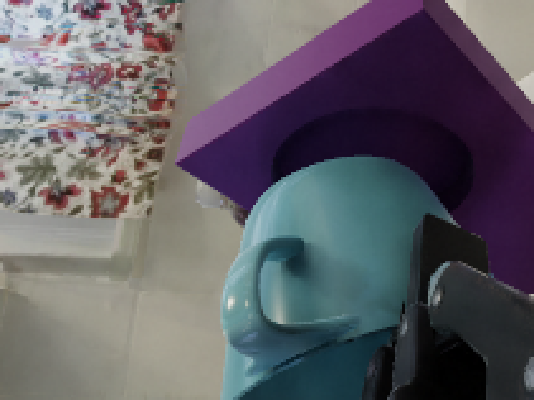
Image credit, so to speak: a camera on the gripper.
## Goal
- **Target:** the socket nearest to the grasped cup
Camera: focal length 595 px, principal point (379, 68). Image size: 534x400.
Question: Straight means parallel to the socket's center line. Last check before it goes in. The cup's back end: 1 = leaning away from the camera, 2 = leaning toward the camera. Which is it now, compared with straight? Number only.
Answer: 1
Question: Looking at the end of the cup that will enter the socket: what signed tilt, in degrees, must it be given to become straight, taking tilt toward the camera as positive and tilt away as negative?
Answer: -6.6°
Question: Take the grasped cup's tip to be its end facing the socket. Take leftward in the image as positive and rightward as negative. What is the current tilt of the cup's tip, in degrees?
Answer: 14.1°
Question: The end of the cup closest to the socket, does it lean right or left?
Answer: It leans left.
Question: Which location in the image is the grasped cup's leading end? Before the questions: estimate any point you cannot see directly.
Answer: (336, 204)
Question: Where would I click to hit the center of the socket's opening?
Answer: (373, 178)
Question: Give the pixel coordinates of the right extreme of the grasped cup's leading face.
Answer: (417, 186)
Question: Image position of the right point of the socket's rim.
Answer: (474, 179)
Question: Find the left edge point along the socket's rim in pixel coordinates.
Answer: (271, 177)
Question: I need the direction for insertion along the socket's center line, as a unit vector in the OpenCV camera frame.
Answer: [-0.02, -0.66, 0.76]
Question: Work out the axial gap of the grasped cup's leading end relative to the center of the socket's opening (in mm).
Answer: 11.5
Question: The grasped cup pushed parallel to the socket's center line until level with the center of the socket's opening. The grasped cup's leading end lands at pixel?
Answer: (337, 180)
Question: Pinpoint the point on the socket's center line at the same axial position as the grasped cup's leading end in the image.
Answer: (373, 202)
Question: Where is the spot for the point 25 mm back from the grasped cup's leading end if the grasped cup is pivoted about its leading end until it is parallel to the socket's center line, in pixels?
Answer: (333, 263)
